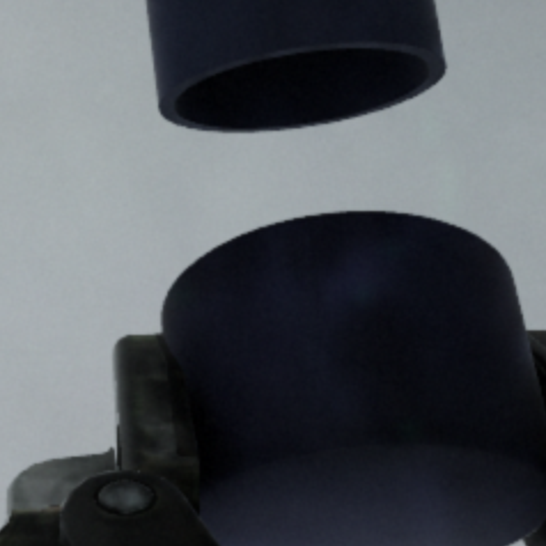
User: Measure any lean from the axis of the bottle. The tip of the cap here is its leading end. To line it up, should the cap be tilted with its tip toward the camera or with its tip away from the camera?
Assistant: Tilt it 22° with its tip toward the camera.
